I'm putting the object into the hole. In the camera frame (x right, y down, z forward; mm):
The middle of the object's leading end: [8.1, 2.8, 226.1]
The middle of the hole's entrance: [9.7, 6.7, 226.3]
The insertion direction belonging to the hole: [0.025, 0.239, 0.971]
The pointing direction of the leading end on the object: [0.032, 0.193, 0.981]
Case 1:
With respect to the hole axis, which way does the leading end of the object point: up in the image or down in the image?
up
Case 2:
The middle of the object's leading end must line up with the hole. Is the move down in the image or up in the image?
down
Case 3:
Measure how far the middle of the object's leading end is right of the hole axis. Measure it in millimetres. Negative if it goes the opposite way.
-2
